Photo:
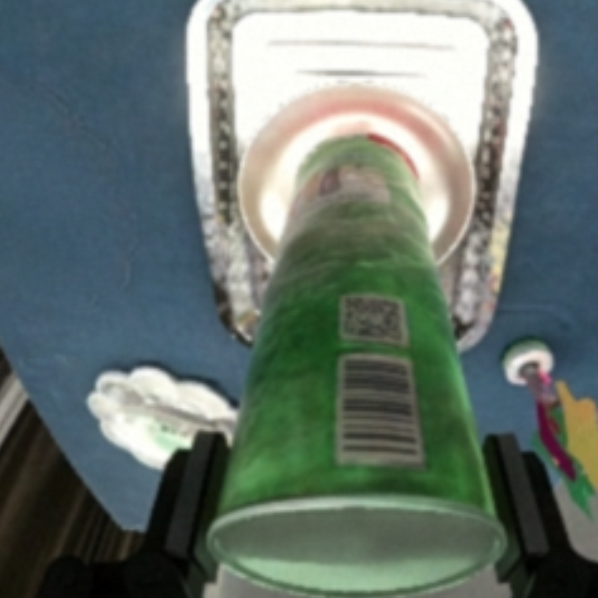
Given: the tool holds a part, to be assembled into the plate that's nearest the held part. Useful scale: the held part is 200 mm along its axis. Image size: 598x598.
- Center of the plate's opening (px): (356, 200)
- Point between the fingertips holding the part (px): (355, 455)
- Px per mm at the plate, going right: 1.7
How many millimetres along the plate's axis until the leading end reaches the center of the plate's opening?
Can't tell exactly at this size: about 0 to 12 mm. A closer look would help.
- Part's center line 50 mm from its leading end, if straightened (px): (356, 238)
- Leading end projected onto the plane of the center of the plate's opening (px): (357, 188)
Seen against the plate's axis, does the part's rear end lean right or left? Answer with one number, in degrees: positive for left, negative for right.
0
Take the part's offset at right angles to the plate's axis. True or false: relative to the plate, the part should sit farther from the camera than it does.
True
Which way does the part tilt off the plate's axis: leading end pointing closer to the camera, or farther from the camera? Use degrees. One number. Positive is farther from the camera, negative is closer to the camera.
0
